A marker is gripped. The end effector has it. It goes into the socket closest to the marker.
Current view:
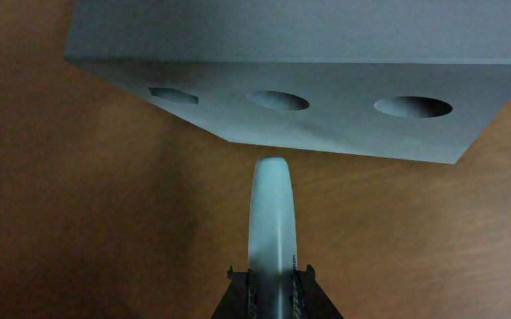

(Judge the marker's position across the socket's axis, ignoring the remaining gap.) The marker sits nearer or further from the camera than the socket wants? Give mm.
Further, 9 mm.
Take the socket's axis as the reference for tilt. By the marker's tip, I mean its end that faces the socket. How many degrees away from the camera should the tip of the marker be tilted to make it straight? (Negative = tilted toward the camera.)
3°
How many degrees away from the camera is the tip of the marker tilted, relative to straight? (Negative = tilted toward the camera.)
-3°
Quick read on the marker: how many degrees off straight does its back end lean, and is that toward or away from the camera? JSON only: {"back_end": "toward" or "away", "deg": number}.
{"back_end": "away", "deg": 3}
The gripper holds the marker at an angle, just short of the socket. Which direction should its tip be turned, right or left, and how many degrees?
Right, 10 degrees
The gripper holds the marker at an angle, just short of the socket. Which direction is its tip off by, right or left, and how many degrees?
Left, 10 degrees
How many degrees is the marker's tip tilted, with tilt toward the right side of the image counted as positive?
-10°
